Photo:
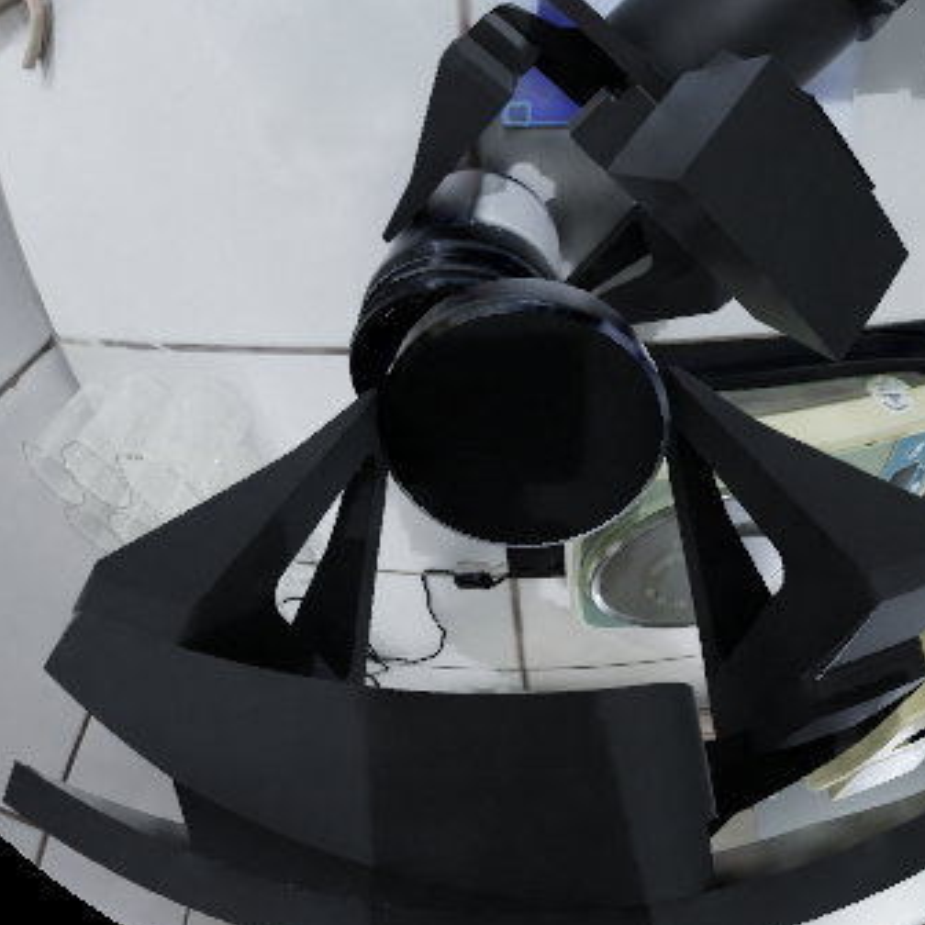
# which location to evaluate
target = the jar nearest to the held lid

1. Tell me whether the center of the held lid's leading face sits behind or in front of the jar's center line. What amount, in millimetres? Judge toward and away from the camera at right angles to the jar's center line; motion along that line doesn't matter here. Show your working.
Leading end at (523, 406), jar at (454, 385)
Gap along the axis ≈ 10.8 mm
Pushed straight on, it lands at (523, 378)
Its miss has a component of 13.8 px toward the viewer
Scale that way ≈ 2.96 px/mm
Offset = 13.8 / 2.96 = 4.7 mm
Answer: 4.7 mm in front

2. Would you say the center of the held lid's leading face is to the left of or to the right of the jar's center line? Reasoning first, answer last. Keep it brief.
Leading end at (523, 406), jar at (454, 385)
Gap along the axis ≈ 10.8 mm
Pushed straight on, it lands at (523, 378)
Its miss has a component of 68.4 px to the right
Scale that way ≈ 3.86 px/mm
Offset = 68.4 / 3.86 = 17.7 mm
Answer: right

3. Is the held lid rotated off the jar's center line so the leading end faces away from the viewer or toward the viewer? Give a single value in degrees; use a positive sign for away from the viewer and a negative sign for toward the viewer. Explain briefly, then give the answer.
If it were straight, the held lid would be seen about 42° from end-on
It's seen about 29° from end-on
Its tail end leans 42 - 29 = 13° toward the viewer, so its leading end points away from the viewer
Answer: 13

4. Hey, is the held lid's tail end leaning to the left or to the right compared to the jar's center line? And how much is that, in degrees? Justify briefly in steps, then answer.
Leading end at (523, 406)
10 mm back along its center line: (523, 428)
If it were straight, that would be at (523, 435)
The difference has a component of 0.7 px to the left
At about 4.43 px/mm, that's 0.7 / 4.43 = 0.2 mm
Its tail end leans asin(0.2 / 10) = 1° that way, so its leading end points to the right
Answer: 1° left

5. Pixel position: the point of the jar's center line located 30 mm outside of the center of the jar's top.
(440, 471)
